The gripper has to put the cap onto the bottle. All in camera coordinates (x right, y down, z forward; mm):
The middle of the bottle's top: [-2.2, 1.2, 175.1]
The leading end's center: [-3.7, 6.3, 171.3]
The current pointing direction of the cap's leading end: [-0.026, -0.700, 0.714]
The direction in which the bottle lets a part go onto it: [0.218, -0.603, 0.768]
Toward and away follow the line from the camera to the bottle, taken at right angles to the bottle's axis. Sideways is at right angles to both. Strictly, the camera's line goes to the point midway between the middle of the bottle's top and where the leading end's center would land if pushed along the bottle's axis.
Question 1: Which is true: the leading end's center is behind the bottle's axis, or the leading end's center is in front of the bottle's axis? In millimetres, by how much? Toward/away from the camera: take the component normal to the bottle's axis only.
behind, 1.6 mm
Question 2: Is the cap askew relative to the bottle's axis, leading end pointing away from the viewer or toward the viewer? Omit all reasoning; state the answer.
toward
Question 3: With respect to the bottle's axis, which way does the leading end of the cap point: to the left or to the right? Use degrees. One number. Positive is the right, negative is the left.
-15
